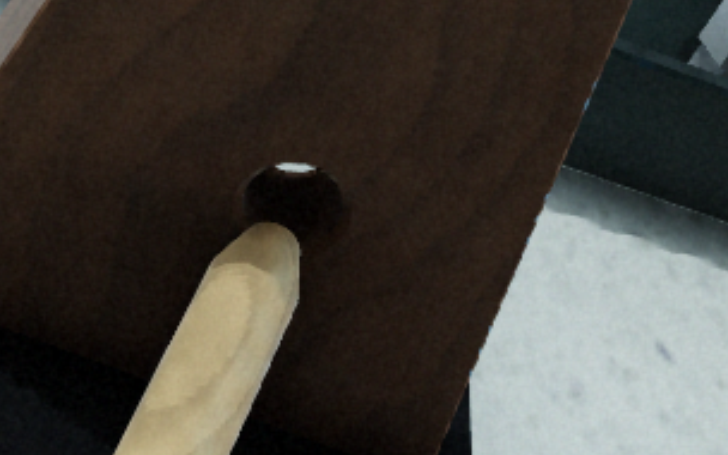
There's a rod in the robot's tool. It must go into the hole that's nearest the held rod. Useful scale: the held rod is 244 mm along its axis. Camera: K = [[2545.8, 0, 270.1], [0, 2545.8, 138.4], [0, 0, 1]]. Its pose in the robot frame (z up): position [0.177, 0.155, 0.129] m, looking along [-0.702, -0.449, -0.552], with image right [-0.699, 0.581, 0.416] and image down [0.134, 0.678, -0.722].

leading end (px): (271, 246)
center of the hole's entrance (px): (293, 209)
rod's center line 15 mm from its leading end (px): (222, 349)
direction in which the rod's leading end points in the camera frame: [0.27, -0.52, 0.81]
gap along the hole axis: 2.0 mm
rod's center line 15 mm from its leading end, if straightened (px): (264, 363)
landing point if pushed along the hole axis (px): (272, 231)
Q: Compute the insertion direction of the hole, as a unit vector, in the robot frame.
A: [-0.67, -0.74, 0.00]
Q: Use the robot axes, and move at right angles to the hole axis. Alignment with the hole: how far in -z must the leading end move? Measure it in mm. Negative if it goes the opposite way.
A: -3.0
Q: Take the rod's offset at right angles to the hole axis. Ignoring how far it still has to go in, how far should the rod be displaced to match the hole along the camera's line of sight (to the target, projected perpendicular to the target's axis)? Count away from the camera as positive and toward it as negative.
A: -2.6 mm
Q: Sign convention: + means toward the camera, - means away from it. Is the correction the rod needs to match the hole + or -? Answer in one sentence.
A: The correction is +.
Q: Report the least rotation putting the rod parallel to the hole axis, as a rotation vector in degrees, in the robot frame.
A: [2, -1, 13]
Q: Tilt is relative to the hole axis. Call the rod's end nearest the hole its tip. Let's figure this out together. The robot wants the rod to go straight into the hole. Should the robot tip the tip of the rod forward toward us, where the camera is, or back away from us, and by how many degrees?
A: Forward toward us, 3 degrees.
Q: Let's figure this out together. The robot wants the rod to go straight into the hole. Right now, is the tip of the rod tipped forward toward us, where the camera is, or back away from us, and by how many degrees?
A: Back away from us, 3 degrees.
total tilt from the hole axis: 14°
